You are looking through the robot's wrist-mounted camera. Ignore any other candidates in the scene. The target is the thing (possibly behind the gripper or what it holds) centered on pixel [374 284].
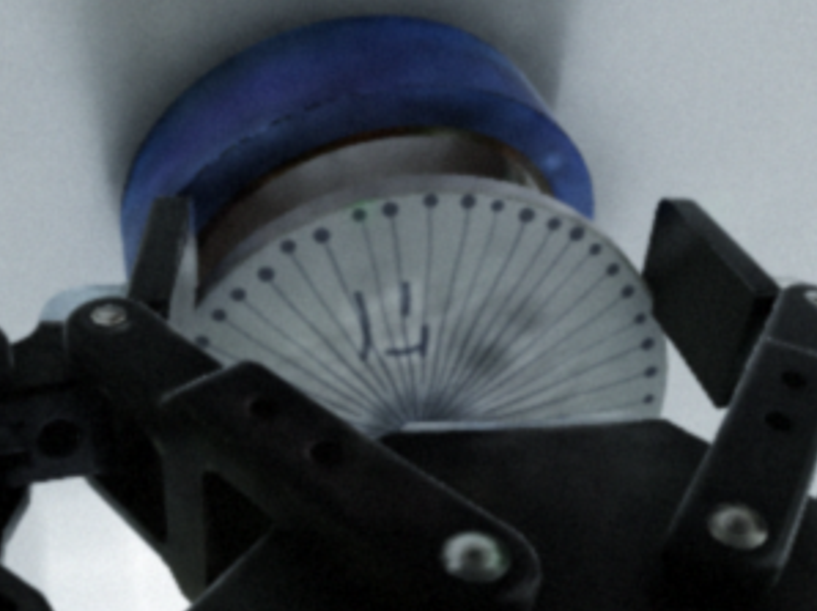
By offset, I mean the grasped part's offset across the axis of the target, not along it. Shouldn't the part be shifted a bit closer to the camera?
Yes
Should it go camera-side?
Yes.
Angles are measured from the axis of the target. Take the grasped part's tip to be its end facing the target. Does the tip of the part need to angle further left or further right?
Further left
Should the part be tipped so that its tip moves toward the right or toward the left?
Its tip should move toward the left.
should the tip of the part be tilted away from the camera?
no
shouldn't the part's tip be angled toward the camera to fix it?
yes
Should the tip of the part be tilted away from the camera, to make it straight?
No
